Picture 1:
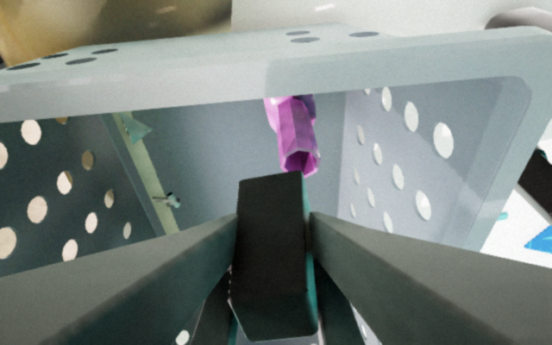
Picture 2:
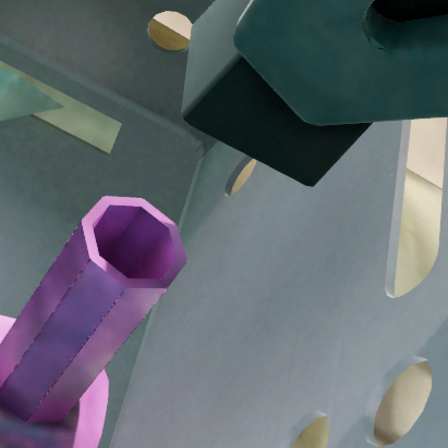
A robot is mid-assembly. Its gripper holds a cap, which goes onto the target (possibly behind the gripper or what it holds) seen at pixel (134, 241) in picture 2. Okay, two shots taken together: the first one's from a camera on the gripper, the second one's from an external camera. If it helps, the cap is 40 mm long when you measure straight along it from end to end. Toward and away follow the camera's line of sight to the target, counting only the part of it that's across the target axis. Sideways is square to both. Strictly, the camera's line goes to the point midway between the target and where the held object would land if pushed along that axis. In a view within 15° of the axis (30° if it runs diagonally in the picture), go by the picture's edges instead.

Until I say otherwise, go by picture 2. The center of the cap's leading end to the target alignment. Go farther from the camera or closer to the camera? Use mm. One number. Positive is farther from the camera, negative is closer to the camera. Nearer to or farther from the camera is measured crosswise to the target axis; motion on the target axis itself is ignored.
-10.4
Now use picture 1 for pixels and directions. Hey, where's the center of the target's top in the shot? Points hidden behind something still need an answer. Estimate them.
(300, 163)
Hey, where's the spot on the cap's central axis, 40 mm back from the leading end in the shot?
(275, 321)
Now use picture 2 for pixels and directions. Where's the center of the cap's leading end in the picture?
(252, 102)
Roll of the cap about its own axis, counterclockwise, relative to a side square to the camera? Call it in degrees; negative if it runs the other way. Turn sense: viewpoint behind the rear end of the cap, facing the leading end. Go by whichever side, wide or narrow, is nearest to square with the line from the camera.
+25
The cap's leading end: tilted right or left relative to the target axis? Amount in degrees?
left, 6 degrees
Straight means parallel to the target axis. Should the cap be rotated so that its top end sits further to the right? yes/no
no
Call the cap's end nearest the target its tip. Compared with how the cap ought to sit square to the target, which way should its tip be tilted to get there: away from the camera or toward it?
Away from the camera
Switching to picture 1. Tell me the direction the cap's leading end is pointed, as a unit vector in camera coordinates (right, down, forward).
[0.01, -0.55, 0.83]
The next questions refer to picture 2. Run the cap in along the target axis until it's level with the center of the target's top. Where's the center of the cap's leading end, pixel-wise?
(177, 202)
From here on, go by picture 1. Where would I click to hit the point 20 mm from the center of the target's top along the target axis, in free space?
(307, 202)
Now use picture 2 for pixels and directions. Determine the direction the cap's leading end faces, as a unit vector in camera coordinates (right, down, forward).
[-0.54, 0.62, 0.57]
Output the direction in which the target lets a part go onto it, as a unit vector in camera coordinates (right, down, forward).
[-0.43, 0.65, 0.63]
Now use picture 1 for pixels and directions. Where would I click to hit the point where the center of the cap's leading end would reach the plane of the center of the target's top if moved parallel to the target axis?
(273, 157)
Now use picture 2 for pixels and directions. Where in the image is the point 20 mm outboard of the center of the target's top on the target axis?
(201, 148)
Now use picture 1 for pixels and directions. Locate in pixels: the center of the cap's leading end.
(276, 200)
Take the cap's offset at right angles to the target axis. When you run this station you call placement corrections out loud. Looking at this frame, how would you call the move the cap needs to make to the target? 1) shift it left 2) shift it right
2
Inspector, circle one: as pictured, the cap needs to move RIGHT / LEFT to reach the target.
Right
